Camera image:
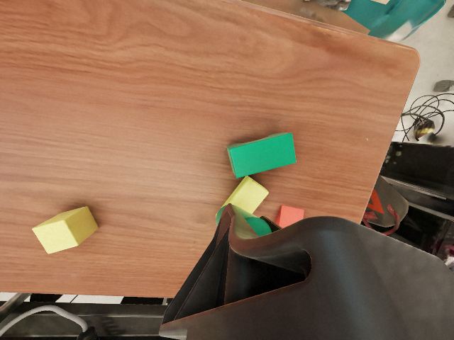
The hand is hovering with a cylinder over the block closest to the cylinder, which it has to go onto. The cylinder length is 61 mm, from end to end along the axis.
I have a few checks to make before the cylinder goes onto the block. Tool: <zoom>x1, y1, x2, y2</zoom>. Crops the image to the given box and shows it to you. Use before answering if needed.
<zoom>160, 150, 290, 280</zoom>
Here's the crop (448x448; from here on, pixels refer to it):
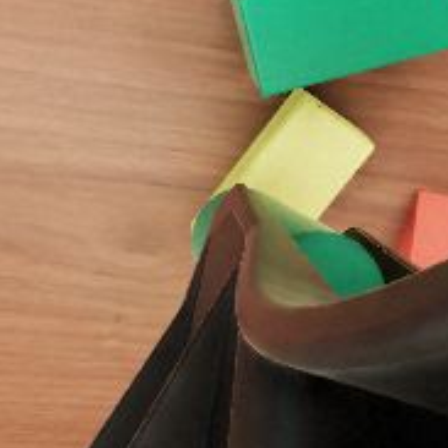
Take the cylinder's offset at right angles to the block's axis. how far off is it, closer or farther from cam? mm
farther, 3.4 mm
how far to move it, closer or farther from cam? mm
closer, 3.4 mm
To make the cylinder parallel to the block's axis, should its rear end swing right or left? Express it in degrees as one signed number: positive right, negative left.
-13
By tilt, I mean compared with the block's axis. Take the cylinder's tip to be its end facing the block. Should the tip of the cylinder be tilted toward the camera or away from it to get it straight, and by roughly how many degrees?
Toward the camera, 13°
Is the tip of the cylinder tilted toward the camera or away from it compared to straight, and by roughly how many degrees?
Away from the camera, 13°
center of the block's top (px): x=283, y=197
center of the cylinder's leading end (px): x=239, y=237
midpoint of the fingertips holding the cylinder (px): x=286, y=215
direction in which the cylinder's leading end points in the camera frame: [-0.23, 0.04, 0.97]
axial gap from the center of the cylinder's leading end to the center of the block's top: 9.4 mm
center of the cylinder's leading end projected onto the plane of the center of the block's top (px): x=236, y=221
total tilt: 18 deg
